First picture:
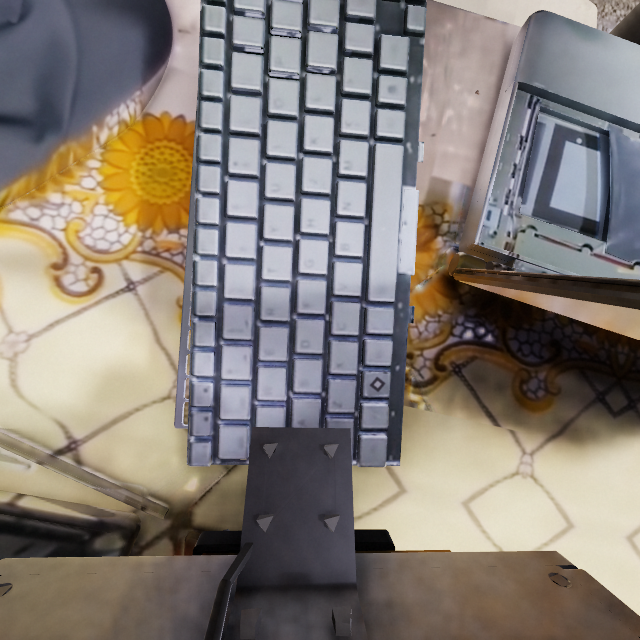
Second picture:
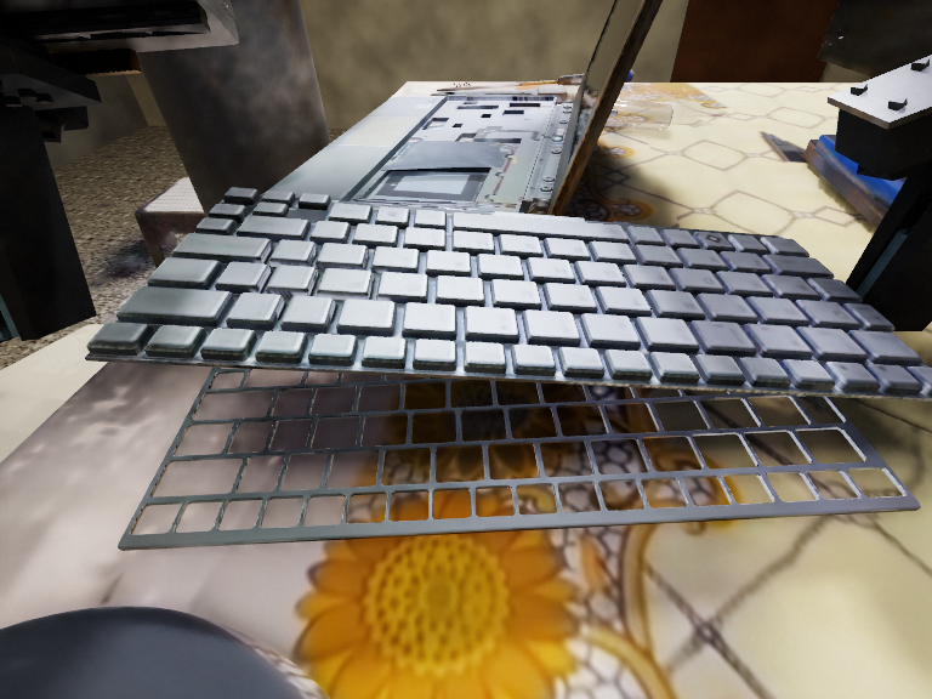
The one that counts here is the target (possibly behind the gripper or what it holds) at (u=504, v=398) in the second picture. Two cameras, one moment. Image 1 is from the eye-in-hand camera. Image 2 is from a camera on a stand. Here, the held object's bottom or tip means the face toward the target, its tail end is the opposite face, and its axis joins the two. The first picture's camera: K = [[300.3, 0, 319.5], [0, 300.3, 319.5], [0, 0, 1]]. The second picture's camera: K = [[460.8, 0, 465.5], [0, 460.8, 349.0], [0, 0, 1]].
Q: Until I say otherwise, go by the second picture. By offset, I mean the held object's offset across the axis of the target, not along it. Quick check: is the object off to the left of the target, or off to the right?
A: It's off to the right.

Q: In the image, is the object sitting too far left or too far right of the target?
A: Right

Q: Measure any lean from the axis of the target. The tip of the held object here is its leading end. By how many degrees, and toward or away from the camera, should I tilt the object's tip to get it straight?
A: 1.5 degrees, away from the camera.

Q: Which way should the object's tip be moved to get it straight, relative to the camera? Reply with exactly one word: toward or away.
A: away

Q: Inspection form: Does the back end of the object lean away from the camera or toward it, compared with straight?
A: The back end leans 1.5° away from the camera.

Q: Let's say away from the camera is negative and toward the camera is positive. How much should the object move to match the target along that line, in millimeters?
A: +20 mm

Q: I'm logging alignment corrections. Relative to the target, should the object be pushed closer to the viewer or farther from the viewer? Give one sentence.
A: It should be pushed closer to the viewer.

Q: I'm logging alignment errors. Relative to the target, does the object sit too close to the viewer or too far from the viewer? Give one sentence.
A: It sits too far from the viewer.

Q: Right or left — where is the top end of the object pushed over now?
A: It is pushed over to the right.
